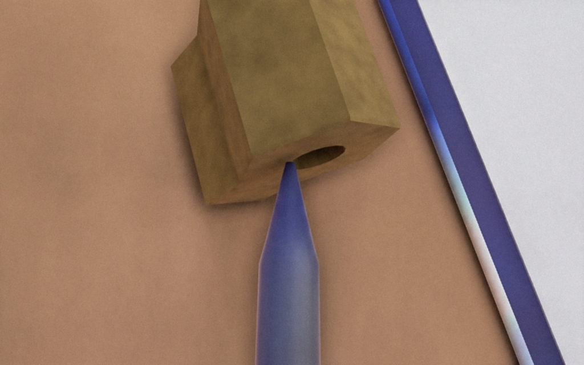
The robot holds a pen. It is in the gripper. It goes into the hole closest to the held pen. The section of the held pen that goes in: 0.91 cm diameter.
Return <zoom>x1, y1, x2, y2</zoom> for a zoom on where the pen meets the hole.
<zoom>170, 85, 450, 365</zoom>
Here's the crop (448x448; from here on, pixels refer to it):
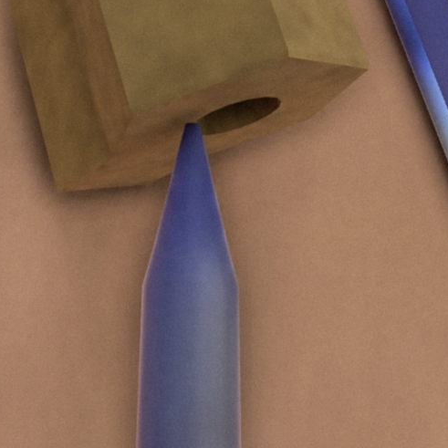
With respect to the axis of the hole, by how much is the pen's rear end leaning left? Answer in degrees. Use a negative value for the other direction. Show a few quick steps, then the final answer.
Leading end at (192, 124)
20 mm back along its center line: (189, 331)
If it were straight, that would be at (253, 322)
The difference has a component of 63.9 px left
At about 10.68 px/mm, that's 63.9 / 10.68 = 6.0 mm
Its rear end leans asin(6.0 / 20) = 17° that way, so its leading end points right
Final answer: 17
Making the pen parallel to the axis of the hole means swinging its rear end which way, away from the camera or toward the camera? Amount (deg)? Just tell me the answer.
0°
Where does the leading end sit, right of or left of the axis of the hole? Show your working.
Leading end at (192, 124), hole at (235, 117)
Gap along the axis ≈ 0.9 mm
Pushed straight in, it lands at (189, 115)
Its miss has a component of 42.7 px left
Scale that way ≈ 9.62 px/mm
Offset = 42.7 / 9.62 = 4.4 mm
Final answer: left
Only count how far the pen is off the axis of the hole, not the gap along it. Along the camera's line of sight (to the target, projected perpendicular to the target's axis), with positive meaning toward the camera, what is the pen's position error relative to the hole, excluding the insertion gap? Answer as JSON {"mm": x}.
{"mm": 5.7}
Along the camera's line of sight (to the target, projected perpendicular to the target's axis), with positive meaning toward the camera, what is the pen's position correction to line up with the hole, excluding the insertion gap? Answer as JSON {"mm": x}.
{"mm": -5.7}
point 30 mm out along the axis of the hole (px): (326, 398)
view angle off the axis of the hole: 75°
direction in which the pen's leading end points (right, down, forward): [0.01, -0.98, 0.20]
